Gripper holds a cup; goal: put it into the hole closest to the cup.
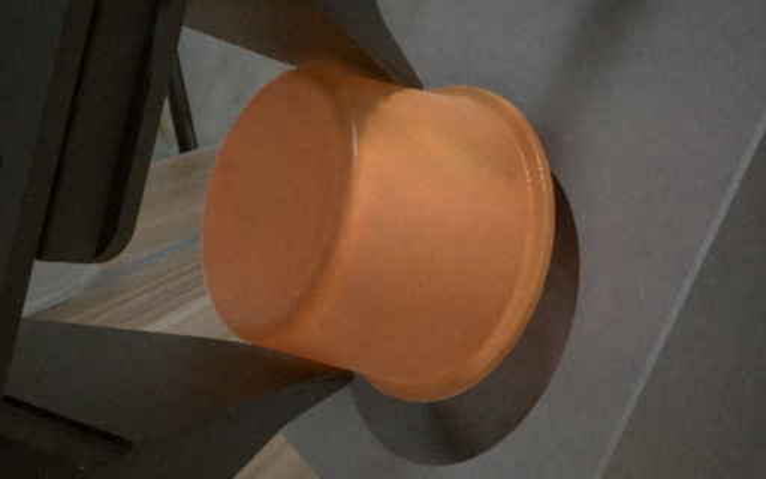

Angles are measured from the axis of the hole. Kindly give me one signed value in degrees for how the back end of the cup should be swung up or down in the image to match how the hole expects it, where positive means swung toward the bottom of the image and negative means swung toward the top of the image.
-4°
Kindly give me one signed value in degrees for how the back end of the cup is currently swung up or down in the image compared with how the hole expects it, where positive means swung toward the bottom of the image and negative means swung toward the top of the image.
+4°
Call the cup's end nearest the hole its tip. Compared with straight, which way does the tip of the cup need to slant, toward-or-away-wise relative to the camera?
Toward the camera
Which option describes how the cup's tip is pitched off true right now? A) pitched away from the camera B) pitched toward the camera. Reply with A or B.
A
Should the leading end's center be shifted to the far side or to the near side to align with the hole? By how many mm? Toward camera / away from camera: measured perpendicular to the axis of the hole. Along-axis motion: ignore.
4.3 mm to the near side
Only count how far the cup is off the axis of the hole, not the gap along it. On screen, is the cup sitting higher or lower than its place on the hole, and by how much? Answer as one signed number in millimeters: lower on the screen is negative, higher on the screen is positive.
+9.2 mm
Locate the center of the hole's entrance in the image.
[445, 295]
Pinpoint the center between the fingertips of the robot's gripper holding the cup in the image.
[357, 232]
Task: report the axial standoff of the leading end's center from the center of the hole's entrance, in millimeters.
4.2
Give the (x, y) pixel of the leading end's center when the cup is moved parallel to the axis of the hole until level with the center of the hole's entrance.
[446, 247]
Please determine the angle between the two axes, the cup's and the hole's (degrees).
5
